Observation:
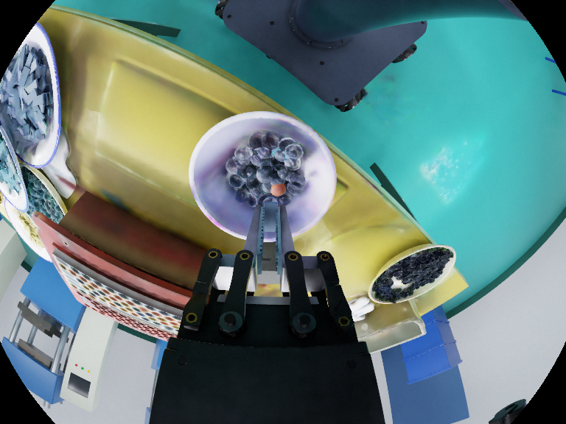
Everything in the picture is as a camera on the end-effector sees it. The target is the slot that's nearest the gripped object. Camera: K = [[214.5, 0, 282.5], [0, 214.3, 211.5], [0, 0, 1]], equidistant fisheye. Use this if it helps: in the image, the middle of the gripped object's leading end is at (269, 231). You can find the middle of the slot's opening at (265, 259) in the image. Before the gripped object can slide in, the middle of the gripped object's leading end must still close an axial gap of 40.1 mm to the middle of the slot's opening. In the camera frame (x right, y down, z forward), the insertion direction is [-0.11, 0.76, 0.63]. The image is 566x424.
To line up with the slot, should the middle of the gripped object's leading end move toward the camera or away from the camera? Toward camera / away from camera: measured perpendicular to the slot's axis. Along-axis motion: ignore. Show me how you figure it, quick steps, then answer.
Leading end at (269, 231), slot at (265, 259)
Gap along the axis ≈ 40.1 mm
Pushed straight in, it lands at (267, 256)
Its miss has a component of 3.0 px away from the camera
Scale that way ≈ 0.72 px/mm
Offset = 3.0 / 0.72 = 4.2 mm
So: toward
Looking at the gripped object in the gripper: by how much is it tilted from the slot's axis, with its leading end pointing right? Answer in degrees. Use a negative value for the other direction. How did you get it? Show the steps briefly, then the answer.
Leading end at (269, 231)
30 mm back along its center line: (270, 206)
If it were straight, that would be at (272, 207)
The difference has a component of 1.9 px left
At about 1.14 px/mm, that's 1.9 / 1.14 = 1.7 mm
Its tail end leans asin(1.7 / 30) = 3° that way, so its leading end points right
So: 3
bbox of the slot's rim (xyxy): [259, 258, 271, 260]
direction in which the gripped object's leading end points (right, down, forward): [-0.06, 0.78, 0.62]
